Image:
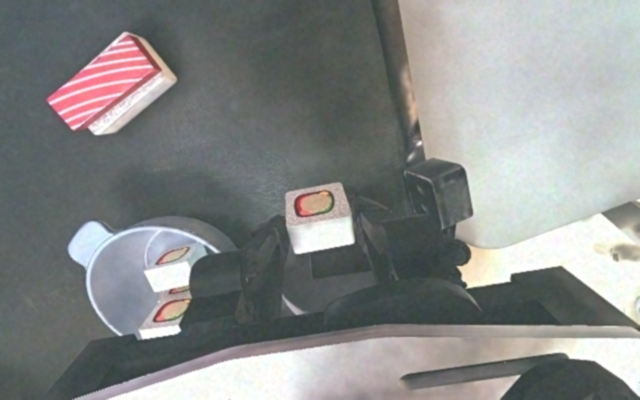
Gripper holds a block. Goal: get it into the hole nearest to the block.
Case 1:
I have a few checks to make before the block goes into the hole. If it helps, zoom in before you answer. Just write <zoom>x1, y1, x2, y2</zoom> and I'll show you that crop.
<zoom>250, 170, 420, 340</zoom>
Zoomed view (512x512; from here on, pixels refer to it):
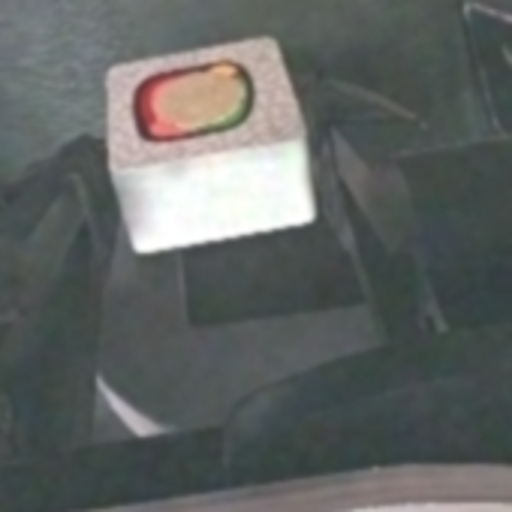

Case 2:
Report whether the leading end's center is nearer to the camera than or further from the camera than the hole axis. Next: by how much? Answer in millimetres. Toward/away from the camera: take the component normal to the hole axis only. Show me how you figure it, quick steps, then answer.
Leading end at [215, 178], hole at [268, 230]
Gap along the axis ≈ 15.6 mm
Pushed straight in, it lands at [222, 217]
Its miss has a component of 19.1 px further from the camera
Scale that way ≈ 3.77 px/mm
Offset = 19.1 / 3.77 = 5.1 mm
=> 5.1 mm further

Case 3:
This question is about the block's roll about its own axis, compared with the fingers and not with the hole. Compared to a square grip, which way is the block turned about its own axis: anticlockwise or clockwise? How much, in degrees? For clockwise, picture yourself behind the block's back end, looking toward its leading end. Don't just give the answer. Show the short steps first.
Across its leading end, its midline runs from [129, 194] to [301, 162]
Square in the fingers, that would run from [129, 191] to [302, 165]
So it's rolled about 3° anticlockwise
=> 3° anticlockwise

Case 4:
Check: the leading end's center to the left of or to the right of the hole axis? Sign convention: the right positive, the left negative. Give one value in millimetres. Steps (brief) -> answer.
Leading end at [215, 178], hole at [268, 230]
Gap along the axis ≈ 15.6 mm
Pushed straight in, it lands at [222, 217]
Its miss has a component of 43.1 px to the left
Scale that way ≈ 4.4 px/mm
Offset = 43.1 / 4.4 = 9.8 mm
=> -9.8

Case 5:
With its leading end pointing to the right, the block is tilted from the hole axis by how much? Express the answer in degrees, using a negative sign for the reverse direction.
2

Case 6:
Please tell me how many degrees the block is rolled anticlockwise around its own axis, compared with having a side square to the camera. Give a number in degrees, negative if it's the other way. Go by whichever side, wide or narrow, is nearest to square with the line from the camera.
-2

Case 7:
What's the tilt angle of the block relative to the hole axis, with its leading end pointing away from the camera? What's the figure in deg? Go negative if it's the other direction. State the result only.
-14

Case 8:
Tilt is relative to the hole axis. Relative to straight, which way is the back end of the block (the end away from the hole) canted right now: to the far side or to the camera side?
Far side
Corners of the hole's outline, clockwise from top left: [169, 168], [342, 143], [382, 301], [181, 330]
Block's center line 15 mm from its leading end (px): [204, 123]
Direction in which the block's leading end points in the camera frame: [0.16, 0.81, 0.57]
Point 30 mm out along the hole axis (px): [259, 150]
